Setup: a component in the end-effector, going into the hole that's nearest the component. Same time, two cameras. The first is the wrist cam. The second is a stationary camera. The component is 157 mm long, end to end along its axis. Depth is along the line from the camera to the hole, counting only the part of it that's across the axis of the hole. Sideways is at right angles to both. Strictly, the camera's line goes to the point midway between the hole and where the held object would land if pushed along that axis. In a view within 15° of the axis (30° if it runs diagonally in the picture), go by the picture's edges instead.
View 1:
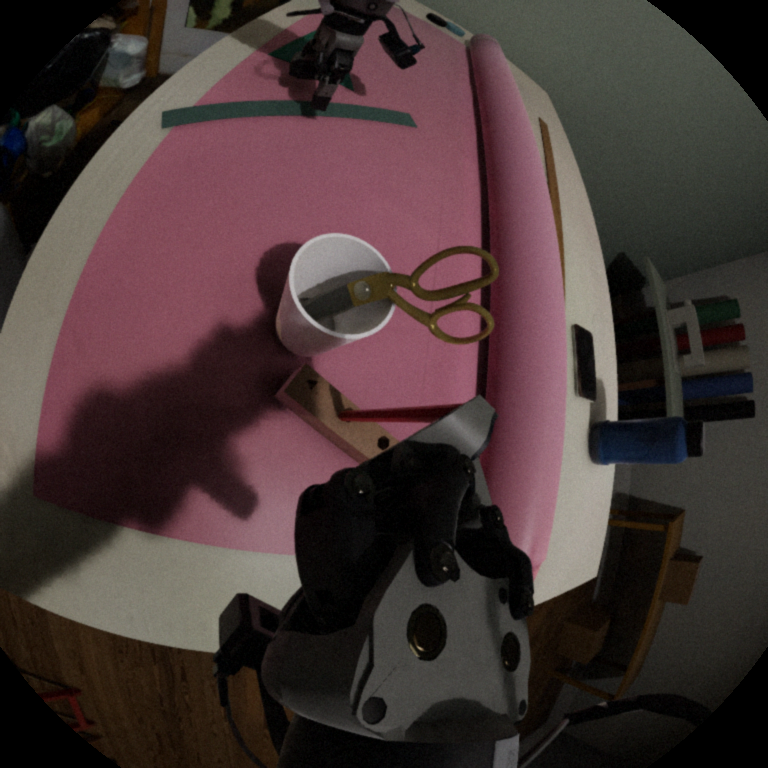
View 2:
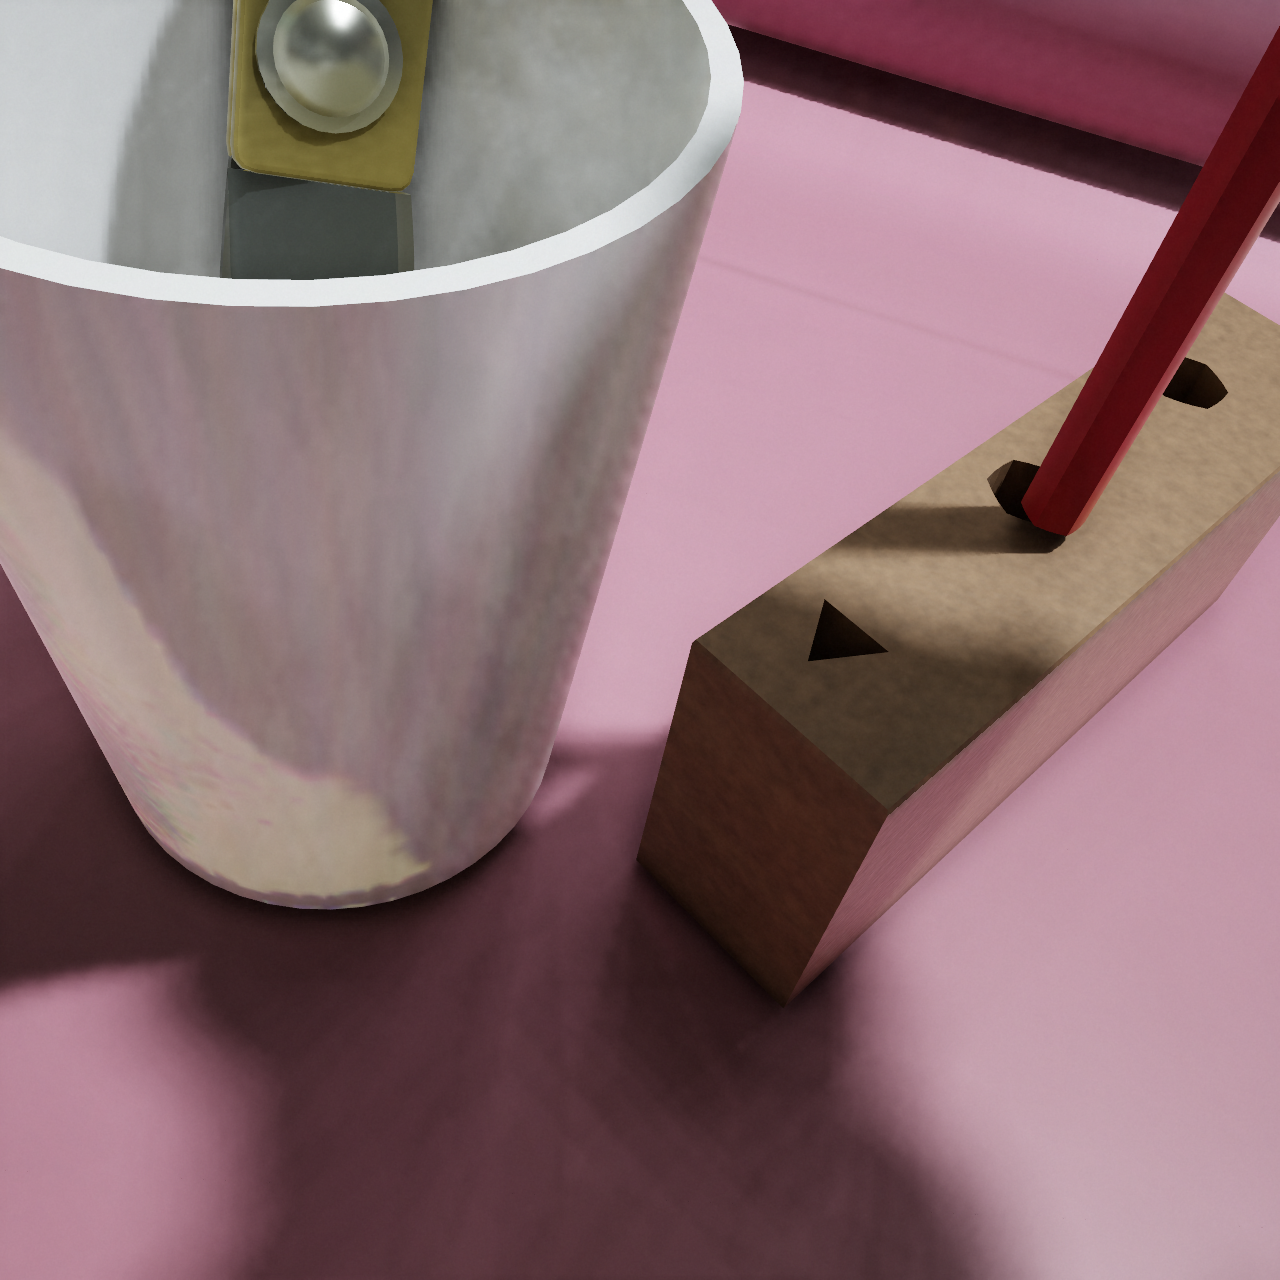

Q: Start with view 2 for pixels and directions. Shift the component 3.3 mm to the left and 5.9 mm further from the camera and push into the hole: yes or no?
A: Yes. It's already straight, so go ahead.
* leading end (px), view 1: [342, 415]
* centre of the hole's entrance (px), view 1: [348, 414]
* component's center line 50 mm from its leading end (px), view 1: [369, 415]
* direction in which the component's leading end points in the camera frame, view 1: [-0.48, 0.10, 0.87]
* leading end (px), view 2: [1052, 512]
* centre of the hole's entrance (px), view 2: [1033, 493]
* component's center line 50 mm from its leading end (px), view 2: [1253, 163]
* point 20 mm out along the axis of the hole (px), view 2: [1093, 378]
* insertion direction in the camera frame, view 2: [-0.13, 0.62, 0.77]
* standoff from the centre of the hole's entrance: 3.3 mm
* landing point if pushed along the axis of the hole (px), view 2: [1043, 529]
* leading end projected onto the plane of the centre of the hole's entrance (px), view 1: [341, 416]
